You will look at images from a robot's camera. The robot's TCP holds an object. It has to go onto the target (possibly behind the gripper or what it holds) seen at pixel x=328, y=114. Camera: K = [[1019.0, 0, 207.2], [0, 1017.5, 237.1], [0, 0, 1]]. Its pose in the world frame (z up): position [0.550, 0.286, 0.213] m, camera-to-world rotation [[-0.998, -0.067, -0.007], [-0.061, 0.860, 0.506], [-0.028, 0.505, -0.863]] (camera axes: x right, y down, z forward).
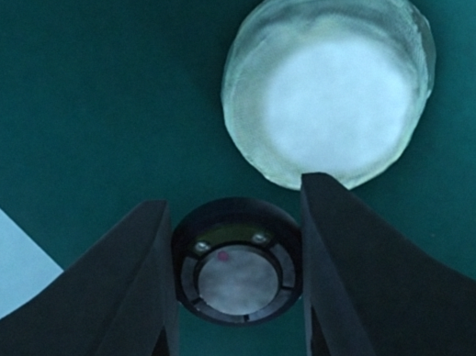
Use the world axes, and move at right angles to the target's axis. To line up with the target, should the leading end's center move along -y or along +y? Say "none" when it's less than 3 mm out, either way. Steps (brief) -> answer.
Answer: Move right ≈ 11.7 mm, along [-0.99, -0.17, 0.00]
Move to the far side ≈ -9.7 mm, along [-0.17, 0.99, 0.00]
y: 11.7 × -0.17 + -9.7 × 0.99 = -11.6 mm
Answer: -y

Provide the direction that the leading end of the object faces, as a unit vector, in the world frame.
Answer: [0.01, -0.06, -1.00]

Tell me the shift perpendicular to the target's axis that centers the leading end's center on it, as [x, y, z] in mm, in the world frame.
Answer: [-9.9, -11.5, 0.0]

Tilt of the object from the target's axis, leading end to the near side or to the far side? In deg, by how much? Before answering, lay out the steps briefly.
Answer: If it were straight, the object would be seen about 31° from end-on
It's seen about 35° from end-on
Its rear end leans 35 - 31 = 4° to the far side, so its leading end points to the near side
Answer: Near side, 4 degrees

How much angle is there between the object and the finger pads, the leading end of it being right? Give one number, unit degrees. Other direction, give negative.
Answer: 0

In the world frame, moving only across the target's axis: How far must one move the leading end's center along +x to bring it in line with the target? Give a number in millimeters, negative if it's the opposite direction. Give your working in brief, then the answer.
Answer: Move right ≈ 11.7 mm, along [-0.99, -0.17, 0.00]
Move to the far side ≈ -9.7 mm, along [-0.17, 0.99, 0.00]
x: 11.7 × -0.99 + -9.7 × -0.17 = -9.9 mm
Answer: -9.9

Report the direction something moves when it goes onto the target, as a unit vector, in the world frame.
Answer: [0.00, 0.00, -1.00]

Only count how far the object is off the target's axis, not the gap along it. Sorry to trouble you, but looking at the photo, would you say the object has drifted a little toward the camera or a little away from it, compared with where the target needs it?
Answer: away
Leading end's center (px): (237, 257)
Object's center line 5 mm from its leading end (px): (238, 283)
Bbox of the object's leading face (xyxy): [166, 195, 309, 313]
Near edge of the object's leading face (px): (230, 195)
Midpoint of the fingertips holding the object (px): (236, 236)
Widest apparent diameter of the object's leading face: 144 px
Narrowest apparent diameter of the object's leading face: 118 px
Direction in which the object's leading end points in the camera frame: [0.02, -0.55, 0.83]
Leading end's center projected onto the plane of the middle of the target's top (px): (238, 194)
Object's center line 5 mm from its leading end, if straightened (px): (237, 281)
